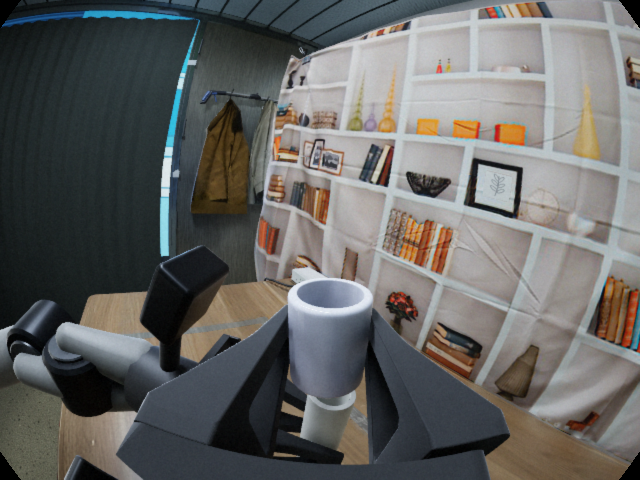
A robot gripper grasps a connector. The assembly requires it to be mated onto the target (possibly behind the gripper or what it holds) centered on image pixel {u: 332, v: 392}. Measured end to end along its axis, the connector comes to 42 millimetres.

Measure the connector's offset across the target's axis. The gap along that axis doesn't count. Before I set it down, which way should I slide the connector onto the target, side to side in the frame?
Right
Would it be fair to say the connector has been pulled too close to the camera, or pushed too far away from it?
pulled
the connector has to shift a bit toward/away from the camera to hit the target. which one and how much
away, 10.1 mm
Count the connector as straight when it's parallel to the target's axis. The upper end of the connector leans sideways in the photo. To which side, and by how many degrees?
Left, 6°
